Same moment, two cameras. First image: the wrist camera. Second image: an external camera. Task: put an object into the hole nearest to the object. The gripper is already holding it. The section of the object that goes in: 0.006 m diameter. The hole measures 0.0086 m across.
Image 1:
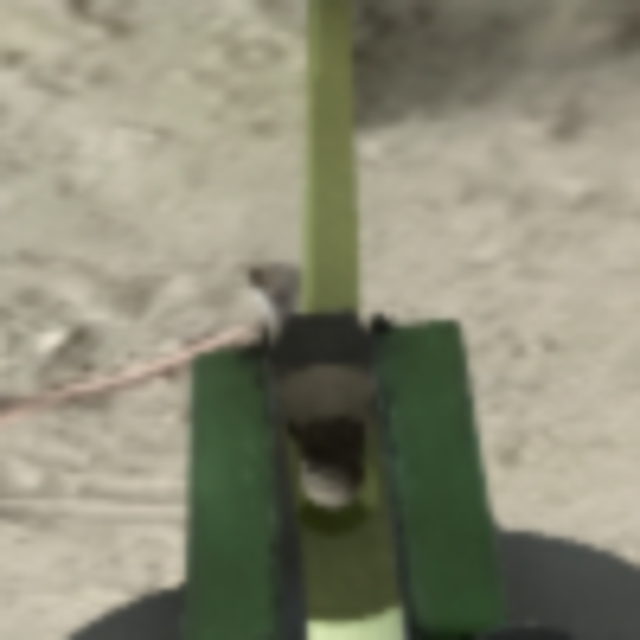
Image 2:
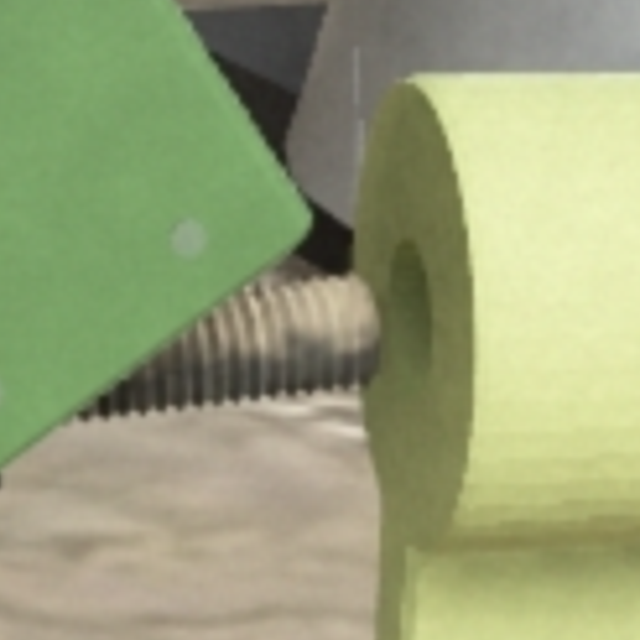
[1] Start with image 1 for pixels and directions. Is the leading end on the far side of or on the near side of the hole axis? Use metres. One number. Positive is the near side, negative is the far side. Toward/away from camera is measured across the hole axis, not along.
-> -0.0004
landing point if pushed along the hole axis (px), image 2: (408, 328)
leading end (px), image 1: (332, 478)
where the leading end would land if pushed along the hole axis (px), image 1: (333, 485)
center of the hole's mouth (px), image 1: (332, 489)
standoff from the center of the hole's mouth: 0.0022 m
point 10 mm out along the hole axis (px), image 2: (224, 328)
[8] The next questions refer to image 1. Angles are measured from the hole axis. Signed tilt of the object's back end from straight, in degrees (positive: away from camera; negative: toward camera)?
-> +4.5°
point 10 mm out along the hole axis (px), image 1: (331, 456)
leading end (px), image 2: (368, 329)
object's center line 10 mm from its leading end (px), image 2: (182, 352)
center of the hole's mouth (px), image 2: (409, 321)
